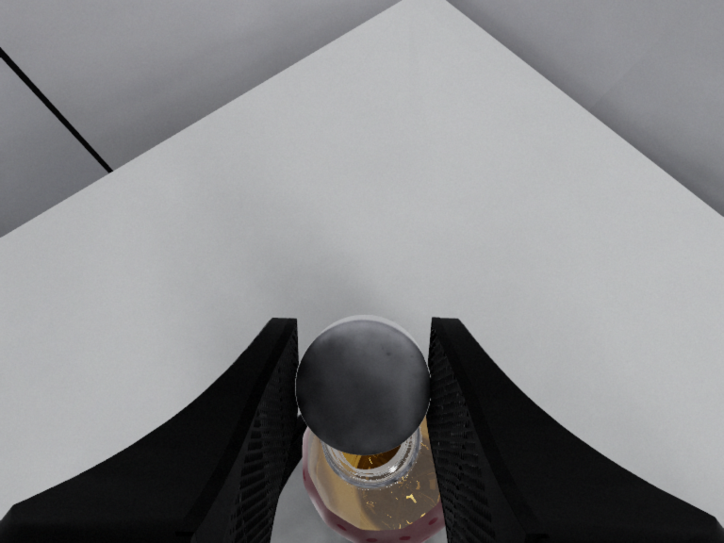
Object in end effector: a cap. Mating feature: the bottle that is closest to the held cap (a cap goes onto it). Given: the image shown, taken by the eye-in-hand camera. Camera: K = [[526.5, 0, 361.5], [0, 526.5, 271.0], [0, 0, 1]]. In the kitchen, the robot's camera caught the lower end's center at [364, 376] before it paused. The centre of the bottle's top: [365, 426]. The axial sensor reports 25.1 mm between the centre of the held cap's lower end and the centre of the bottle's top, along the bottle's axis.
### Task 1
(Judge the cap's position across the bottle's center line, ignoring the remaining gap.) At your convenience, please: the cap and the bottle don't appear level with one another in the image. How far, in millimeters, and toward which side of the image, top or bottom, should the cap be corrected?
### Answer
Toward the bottom, 7 mm

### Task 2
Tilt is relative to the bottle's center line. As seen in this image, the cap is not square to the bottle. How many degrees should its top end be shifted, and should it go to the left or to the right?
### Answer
4 degrees, to the left

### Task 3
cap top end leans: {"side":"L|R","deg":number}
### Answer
{"side":"R","deg":4}

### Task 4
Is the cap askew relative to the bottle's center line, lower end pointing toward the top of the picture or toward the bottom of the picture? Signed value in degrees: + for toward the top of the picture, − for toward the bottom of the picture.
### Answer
26

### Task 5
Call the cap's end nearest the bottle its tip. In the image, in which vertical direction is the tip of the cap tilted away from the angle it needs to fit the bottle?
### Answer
Up
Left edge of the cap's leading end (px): [302, 379]
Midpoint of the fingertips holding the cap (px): [364, 351]
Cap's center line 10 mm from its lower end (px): [363, 386]
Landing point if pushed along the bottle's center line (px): [375, 399]
